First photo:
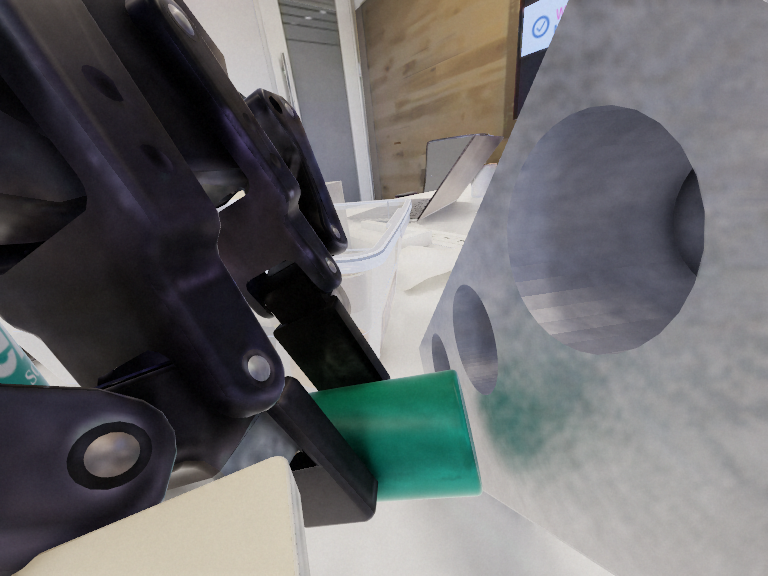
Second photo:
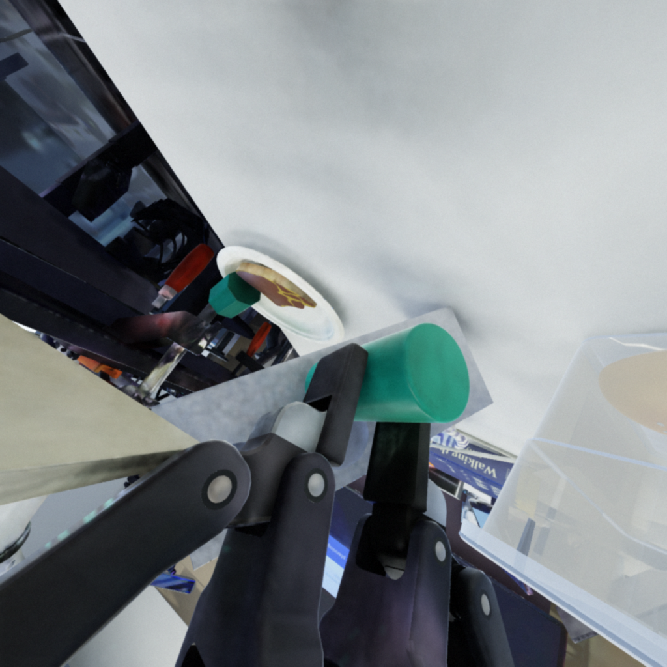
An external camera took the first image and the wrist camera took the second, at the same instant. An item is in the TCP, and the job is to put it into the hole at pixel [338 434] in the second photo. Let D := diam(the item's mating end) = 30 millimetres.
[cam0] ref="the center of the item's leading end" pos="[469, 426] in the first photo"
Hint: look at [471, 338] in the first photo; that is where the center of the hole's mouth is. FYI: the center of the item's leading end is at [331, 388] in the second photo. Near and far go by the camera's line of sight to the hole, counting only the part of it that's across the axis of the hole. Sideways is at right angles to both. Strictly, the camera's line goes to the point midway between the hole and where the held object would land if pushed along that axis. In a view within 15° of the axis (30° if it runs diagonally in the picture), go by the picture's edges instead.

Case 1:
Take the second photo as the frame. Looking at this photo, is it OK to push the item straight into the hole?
Not yet. Swing the item's back end 7 degrees toward the bottom of the picture and 15 degrees nearer to the camera, pivoting on its leading end. Shift the item 20.2 mm toward the bottom of the picture and 9.9 mm further from the camera. Then slide it straight in.
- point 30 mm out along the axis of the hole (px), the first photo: [369, 353]
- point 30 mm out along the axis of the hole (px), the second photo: [361, 445]
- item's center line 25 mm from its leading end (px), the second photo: [364, 383]
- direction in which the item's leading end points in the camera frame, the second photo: [-0.54, 0.26, 0.80]
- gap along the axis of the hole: 6.5 mm
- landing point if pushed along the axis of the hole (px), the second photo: [328, 388]
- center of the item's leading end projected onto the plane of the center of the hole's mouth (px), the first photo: [492, 422]
